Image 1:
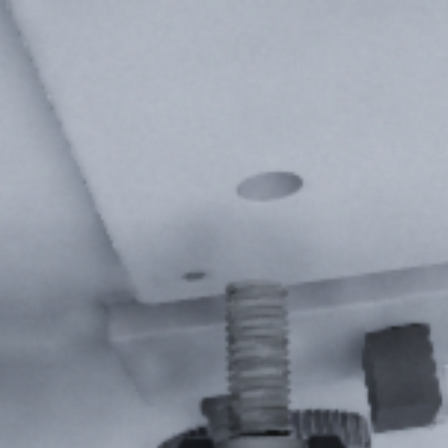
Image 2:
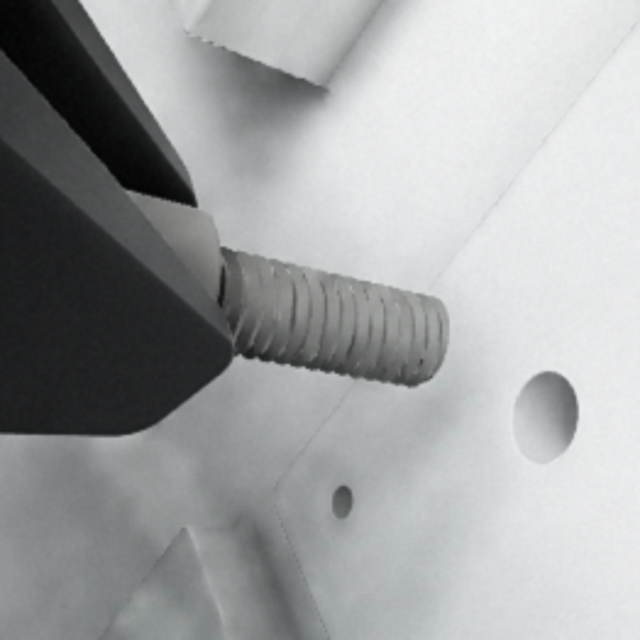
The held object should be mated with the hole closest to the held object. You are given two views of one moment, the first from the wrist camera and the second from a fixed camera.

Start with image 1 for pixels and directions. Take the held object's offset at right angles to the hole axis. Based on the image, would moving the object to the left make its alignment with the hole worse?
Yes
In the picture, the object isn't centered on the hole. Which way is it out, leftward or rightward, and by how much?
Leftward, 3.6 mm
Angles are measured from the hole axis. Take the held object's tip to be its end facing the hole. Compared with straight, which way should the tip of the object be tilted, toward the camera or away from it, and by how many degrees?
Away from the camera, 5°
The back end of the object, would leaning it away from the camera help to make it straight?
No
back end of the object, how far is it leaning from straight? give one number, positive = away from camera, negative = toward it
+5°
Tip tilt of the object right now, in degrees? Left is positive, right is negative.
-7°
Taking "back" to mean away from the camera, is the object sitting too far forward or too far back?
too far forward
